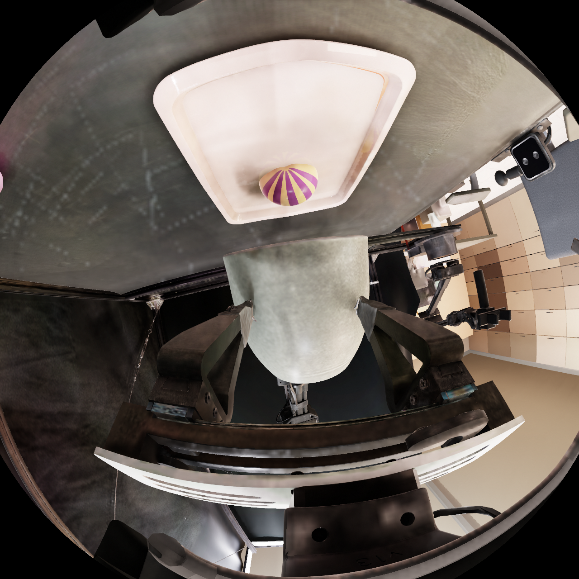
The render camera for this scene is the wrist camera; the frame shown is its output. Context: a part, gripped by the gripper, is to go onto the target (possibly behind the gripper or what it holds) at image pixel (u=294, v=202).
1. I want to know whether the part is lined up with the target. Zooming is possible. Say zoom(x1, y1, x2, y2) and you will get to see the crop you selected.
zoom(180, 110, 400, 330)
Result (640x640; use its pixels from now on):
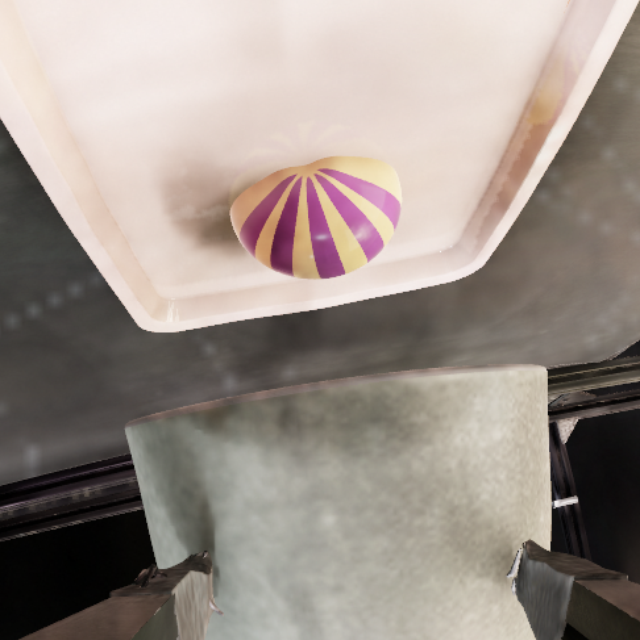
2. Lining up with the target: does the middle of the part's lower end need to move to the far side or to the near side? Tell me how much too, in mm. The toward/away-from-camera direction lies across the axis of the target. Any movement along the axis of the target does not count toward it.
far side, 3 mm
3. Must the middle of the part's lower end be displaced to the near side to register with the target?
no
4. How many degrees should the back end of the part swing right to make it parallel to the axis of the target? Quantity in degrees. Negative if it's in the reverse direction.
5.6
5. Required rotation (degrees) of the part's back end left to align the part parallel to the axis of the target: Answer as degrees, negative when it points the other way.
-5.6
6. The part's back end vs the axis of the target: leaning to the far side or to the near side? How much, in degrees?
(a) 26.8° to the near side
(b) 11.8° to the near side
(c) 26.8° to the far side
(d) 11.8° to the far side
d
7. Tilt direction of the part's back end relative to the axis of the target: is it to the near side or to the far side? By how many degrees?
far side, 11.8°
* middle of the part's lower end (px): (337, 390)
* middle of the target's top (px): (334, 270)
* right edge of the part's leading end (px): (540, 367)
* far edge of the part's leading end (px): (345, 397)
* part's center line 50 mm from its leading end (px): (358, 554)
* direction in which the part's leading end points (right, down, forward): [-0.13, -0.98, -0.14]
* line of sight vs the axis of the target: 65.1°
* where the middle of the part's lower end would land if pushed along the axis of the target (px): (309, 271)
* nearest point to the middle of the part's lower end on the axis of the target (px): (362, 387)
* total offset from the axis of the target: 8 mm
